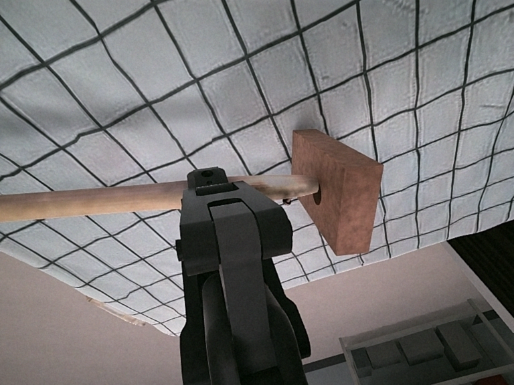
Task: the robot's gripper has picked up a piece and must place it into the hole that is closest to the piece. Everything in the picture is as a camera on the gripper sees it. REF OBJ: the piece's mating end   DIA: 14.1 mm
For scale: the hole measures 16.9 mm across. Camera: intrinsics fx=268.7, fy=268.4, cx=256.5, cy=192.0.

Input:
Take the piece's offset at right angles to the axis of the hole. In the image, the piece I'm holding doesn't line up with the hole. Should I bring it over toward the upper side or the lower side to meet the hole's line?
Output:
lower
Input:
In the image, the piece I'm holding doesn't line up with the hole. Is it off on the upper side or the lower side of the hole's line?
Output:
upper
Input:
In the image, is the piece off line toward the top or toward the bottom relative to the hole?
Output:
Toward the top
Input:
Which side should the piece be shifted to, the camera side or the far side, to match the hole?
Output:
The far side, 4.8 mm.
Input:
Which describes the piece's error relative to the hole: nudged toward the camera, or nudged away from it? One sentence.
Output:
It's nudged toward the camera.
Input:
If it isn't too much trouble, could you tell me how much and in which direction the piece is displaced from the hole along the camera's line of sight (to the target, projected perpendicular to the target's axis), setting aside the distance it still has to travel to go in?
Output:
4.8 mm toward the camera
